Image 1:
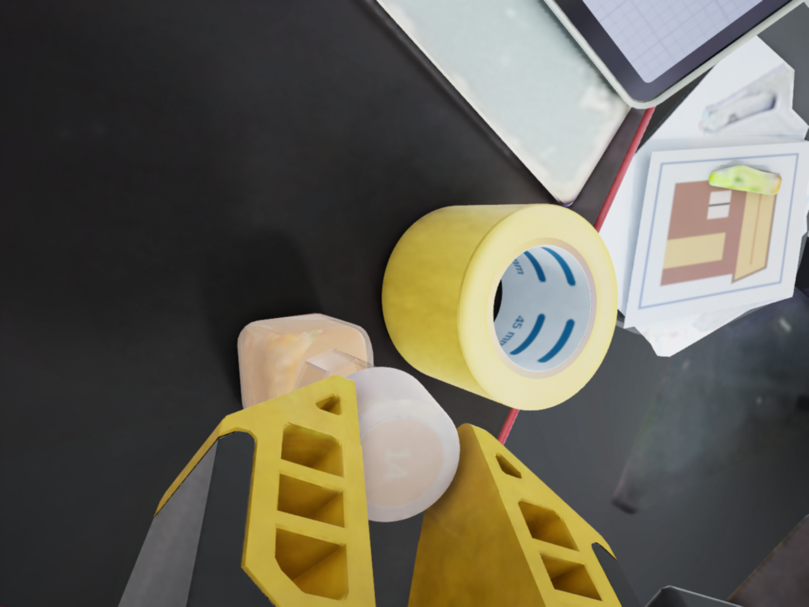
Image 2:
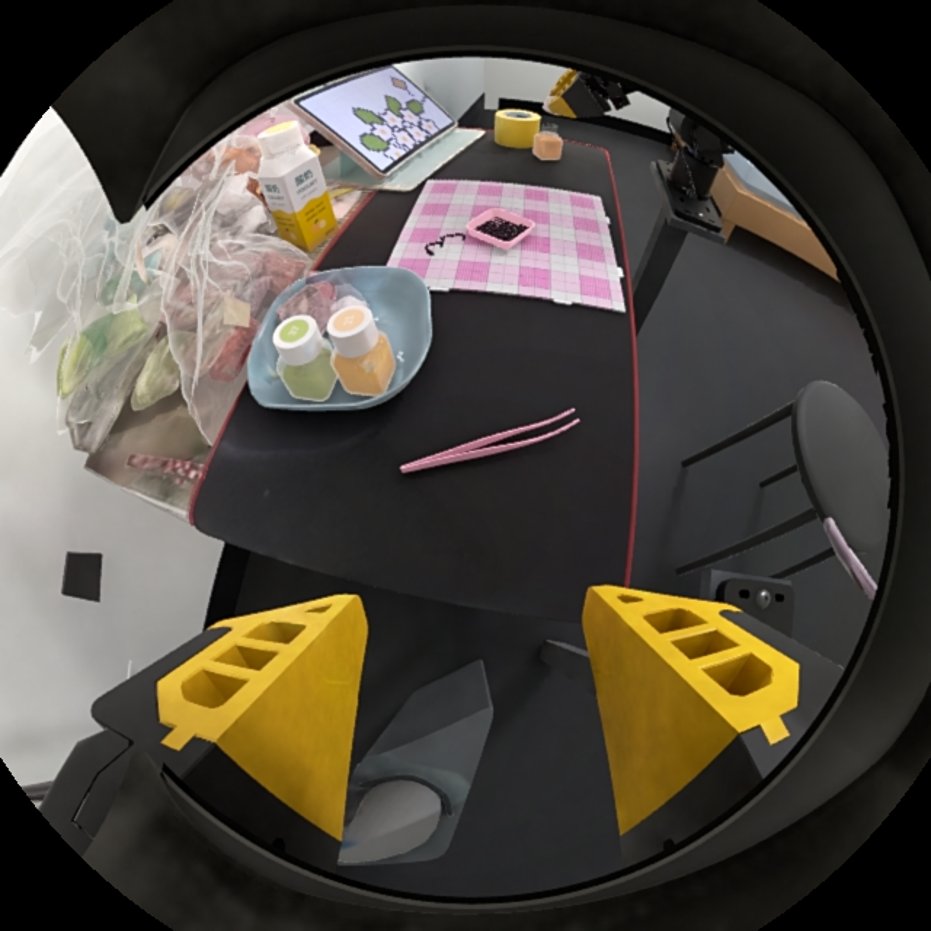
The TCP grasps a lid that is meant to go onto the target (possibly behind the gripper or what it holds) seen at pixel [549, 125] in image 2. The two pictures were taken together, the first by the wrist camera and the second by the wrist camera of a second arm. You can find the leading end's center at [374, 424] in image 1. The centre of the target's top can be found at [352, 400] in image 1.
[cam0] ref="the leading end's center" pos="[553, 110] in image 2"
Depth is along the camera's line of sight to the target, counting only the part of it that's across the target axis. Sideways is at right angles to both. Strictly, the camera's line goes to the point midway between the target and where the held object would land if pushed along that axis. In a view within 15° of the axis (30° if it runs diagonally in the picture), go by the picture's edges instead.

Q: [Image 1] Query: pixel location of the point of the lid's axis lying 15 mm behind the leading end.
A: [392, 455]
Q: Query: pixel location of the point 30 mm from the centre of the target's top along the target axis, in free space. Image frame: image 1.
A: [409, 430]
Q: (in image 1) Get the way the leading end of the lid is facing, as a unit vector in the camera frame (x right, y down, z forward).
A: [-0.30, -0.26, 0.92]
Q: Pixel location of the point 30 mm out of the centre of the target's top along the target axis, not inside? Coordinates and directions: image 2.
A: [552, 107]
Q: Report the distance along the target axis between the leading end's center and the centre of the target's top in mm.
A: 26.5 mm
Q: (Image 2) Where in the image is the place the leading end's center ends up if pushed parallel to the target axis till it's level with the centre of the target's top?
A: [551, 127]
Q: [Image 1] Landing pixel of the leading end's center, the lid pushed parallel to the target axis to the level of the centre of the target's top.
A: [327, 397]
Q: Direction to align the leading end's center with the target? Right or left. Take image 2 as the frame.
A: Left
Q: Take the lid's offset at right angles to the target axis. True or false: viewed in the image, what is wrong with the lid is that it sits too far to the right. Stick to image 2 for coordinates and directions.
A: True
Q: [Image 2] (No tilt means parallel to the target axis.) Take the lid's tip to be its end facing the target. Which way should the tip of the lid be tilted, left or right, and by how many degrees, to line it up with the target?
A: Right, 13 degrees
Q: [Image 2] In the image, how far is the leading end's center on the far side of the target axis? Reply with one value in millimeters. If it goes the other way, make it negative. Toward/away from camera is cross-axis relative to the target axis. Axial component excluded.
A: -7.1
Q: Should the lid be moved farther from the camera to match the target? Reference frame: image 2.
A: Yes
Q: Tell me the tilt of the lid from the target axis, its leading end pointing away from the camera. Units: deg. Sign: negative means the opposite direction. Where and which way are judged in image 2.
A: 8
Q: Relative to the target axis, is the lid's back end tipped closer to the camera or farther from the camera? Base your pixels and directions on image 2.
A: Closer
